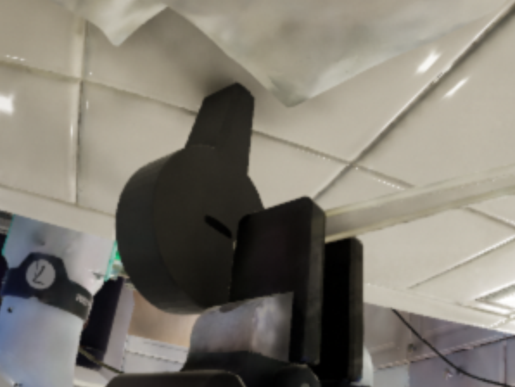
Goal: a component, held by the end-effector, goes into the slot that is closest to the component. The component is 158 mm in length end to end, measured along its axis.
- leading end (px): [235, 248]
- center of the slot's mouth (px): [219, 226]
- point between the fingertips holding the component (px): [302, 228]
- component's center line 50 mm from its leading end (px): [405, 207]
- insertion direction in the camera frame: [-0.77, 0.18, 0.62]
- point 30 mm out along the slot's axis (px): [311, 203]
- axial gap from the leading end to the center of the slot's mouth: 2 mm
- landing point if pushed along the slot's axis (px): [229, 249]
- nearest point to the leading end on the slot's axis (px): [224, 225]
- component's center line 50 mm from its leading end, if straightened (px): [406, 213]

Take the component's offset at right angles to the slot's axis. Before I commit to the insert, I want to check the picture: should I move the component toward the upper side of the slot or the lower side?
Move it toward the upper side in the picture.

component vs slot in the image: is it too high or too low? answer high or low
low

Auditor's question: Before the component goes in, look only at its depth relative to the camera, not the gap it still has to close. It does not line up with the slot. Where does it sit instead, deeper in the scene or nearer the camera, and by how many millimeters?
Deeper in the scene, 2 mm

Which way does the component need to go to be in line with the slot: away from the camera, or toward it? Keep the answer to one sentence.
It needs to go toward the camera.
